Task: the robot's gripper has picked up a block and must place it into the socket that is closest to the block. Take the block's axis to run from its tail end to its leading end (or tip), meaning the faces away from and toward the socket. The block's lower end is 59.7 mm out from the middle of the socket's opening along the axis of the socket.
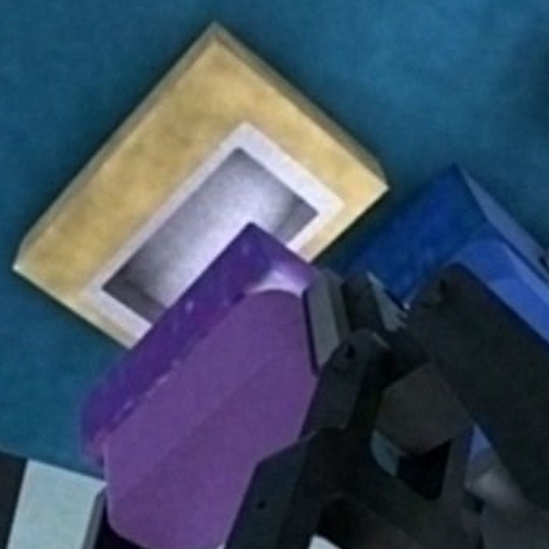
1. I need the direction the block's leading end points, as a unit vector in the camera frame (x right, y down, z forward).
[-0.08, -0.48, 0.87]
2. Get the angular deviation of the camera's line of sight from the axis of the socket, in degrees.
31 deg
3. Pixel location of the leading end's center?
(210, 350)
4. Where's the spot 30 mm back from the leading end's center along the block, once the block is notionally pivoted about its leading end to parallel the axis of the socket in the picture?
(210, 439)
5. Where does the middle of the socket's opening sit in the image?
(207, 251)
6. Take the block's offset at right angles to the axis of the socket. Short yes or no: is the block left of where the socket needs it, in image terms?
No
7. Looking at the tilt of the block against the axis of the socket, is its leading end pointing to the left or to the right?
left
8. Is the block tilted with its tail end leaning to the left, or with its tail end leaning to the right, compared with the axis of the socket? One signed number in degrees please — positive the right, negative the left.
8
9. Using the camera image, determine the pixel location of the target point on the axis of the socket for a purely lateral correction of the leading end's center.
(205, 380)
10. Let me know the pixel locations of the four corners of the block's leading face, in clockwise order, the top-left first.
(250, 219), (348, 292), (176, 459), (77, 405)
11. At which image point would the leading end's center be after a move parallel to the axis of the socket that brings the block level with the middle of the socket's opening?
(211, 225)
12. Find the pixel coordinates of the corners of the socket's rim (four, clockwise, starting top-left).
(237, 145), (320, 212), (180, 344), (99, 288)
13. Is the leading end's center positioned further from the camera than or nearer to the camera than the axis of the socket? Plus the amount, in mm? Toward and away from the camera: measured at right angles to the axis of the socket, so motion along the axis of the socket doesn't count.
nearer, 8.8 mm
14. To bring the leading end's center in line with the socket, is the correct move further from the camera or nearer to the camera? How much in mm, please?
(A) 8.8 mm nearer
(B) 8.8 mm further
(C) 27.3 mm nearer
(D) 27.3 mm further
B
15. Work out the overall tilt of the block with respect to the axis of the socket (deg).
8 deg
